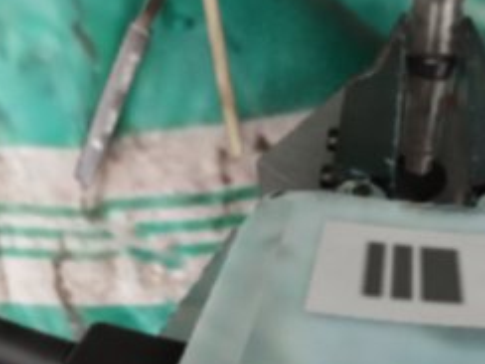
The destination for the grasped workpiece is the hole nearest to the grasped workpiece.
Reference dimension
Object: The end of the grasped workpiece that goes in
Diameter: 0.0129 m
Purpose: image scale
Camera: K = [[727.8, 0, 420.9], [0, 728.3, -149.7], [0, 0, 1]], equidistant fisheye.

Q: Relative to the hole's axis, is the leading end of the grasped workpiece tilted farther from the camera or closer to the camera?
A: Closer
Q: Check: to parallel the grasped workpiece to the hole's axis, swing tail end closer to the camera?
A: Yes
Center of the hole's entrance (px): [415, 176]
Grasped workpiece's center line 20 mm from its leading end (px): [426, 99]
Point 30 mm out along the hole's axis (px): [426, 98]
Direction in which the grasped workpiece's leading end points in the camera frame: [-0.11, 0.99, 0.03]
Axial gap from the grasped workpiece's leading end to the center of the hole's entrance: 3.3 mm
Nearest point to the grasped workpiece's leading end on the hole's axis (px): [416, 168]
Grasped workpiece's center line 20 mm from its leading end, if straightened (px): [425, 117]
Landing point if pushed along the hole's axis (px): [416, 175]
